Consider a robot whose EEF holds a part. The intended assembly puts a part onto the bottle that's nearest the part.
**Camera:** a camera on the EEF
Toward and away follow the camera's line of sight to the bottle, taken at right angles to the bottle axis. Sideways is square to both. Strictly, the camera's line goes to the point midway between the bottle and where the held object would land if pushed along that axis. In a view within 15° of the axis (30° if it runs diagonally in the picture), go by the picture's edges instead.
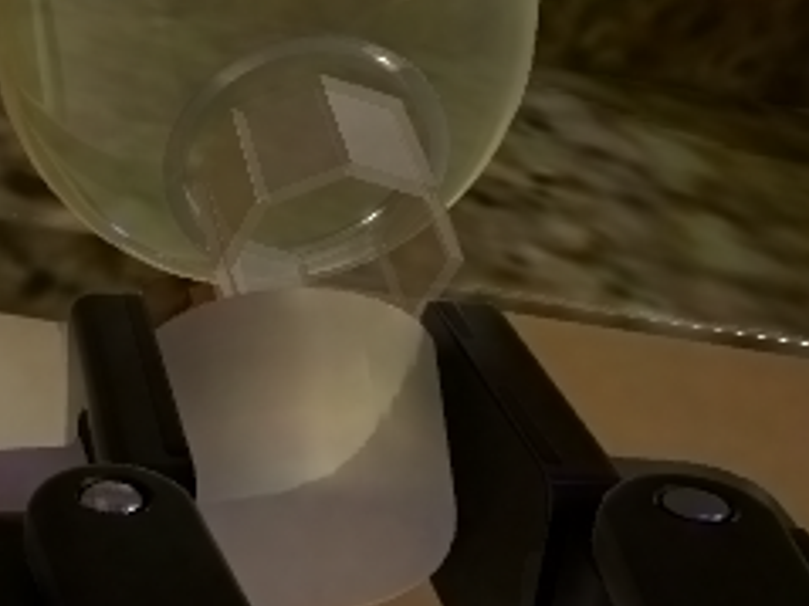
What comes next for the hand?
Tilt the part's tail end 8.6° right and 17.2° towards the camera, pivoting on its leading end. Shift the part 7.9 mm right and 3.8 mm towards the camera. Then push it straight on.
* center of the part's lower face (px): (278, 372)
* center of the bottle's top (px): (338, 266)
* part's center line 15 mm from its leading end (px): (292, 517)
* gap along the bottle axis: 7.7 mm
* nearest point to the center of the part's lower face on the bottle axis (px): (355, 316)
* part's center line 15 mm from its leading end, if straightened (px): (307, 482)
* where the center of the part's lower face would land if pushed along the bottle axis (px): (264, 321)
